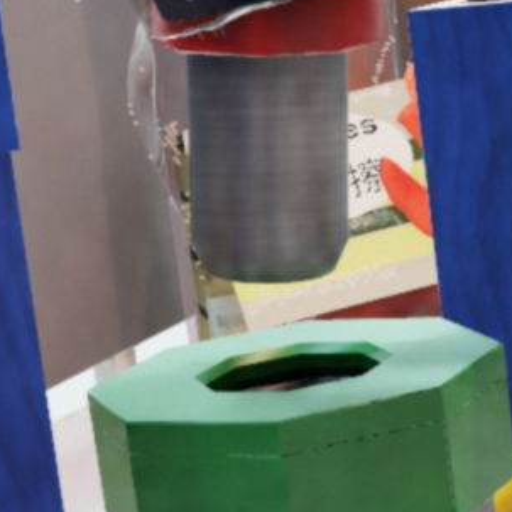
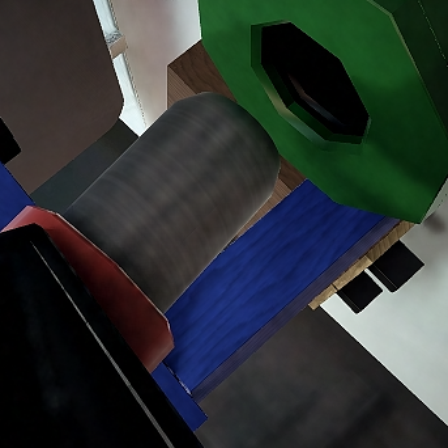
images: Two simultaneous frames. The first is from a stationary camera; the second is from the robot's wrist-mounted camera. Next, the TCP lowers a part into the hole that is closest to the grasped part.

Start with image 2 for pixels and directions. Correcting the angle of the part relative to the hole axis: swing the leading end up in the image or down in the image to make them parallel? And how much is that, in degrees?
Down, 6°
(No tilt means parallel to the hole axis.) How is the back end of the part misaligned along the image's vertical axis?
Tilted down
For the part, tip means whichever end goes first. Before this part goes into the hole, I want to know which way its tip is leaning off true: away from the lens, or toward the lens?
Away from the lens
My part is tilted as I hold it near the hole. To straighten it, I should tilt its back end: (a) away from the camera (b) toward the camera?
a
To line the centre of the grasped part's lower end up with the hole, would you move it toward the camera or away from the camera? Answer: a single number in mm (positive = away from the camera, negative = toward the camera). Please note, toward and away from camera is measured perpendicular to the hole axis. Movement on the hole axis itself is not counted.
-0.4
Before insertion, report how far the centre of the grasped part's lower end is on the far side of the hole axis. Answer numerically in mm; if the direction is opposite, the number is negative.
0.4
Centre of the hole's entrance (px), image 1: (292,367)
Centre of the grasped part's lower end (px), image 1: (270,269)
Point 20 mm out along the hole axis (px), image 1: (276,245)
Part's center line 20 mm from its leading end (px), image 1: (268,145)
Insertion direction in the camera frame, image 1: [0.12, 0.98, 0.17]
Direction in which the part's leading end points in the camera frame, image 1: [0.00, 0.98, 0.22]
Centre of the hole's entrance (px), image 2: (306,90)
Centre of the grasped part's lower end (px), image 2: (237,134)
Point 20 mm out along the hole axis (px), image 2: (229,154)
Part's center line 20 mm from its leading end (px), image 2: (166,208)
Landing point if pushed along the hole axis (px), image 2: (298,83)
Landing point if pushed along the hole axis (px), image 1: (282,367)
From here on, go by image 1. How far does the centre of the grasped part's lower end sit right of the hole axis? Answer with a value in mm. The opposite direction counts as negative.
-1.5
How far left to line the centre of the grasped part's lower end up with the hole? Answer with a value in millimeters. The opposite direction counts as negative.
-1.5
